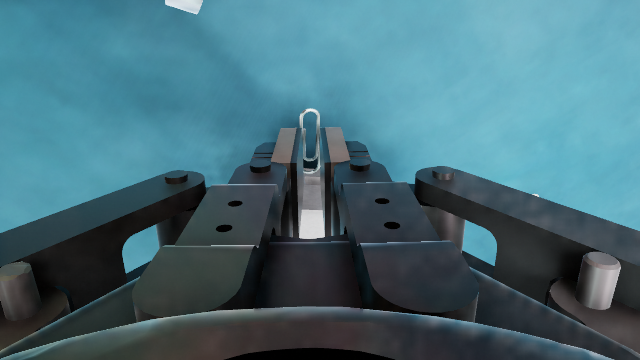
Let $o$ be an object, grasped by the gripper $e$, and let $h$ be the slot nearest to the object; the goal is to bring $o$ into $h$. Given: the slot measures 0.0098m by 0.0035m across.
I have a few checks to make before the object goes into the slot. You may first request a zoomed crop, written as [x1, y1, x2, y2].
[260, 90, 380, 210]
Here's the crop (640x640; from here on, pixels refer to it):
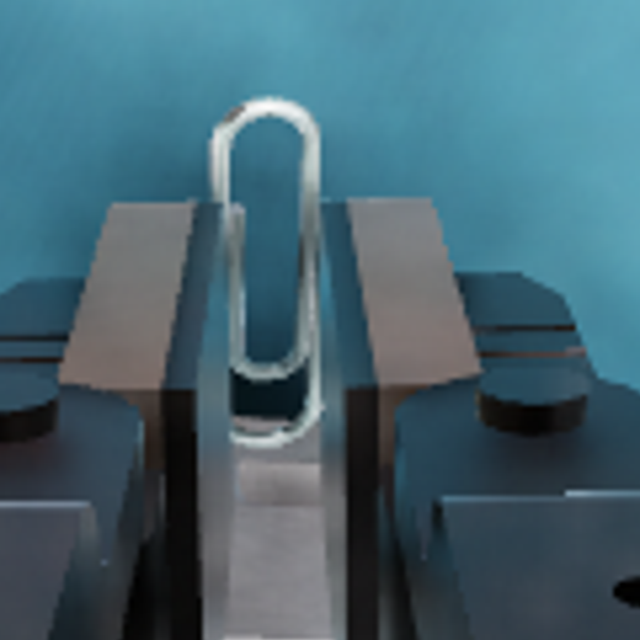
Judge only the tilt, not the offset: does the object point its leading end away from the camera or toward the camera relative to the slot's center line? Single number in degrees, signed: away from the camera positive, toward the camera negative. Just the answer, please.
-4
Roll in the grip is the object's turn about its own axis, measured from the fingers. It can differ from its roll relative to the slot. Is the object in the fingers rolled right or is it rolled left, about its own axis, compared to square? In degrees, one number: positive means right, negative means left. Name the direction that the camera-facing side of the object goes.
8
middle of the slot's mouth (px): (309, 484)
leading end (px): (265, 444)
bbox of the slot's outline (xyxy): [237, 461, 380, 507]
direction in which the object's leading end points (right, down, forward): [-0.04, 0.71, 0.71]
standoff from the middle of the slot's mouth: 3.0 mm
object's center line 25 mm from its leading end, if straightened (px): (361, 186)
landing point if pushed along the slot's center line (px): (254, 472)
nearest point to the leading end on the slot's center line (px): (320, 457)
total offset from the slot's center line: 3.7 mm
